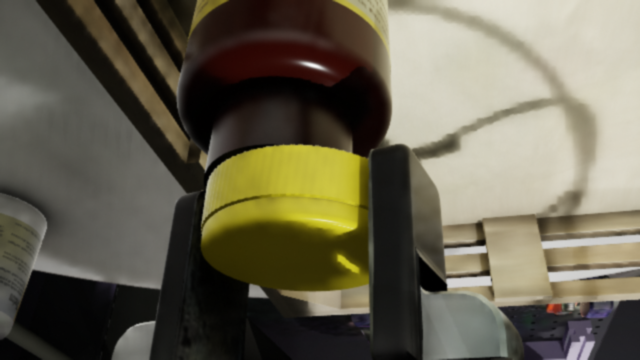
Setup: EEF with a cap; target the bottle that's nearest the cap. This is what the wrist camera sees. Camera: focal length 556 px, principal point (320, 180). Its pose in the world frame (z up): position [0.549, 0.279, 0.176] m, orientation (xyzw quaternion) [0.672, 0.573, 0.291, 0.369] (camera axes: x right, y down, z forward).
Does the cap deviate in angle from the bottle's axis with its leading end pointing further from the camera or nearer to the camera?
Nearer
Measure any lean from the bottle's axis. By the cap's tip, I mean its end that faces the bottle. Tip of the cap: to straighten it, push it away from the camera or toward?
Away
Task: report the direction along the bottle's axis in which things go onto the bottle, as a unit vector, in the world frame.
[0.00, 0.00, -1.00]
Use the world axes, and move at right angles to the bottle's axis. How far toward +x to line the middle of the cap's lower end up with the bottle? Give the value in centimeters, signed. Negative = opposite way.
0.18
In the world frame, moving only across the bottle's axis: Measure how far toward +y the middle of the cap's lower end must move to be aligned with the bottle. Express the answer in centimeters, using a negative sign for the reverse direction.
-0.63
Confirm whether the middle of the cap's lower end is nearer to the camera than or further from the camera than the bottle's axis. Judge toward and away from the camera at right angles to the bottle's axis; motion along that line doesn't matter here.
Nearer
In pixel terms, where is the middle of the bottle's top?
(278, 189)
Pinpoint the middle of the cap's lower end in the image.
(304, 196)
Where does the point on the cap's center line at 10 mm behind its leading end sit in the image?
(301, 240)
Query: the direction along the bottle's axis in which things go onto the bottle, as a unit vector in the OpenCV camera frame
[0.03, -0.83, 0.56]
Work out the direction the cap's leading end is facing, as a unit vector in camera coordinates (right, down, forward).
[0.04, -0.87, 0.49]
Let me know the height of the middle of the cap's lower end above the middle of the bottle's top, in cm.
0.33 cm
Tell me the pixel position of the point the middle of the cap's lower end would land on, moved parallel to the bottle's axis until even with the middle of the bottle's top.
(305, 183)
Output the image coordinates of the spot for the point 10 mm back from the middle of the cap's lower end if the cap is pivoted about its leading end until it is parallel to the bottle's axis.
(301, 238)
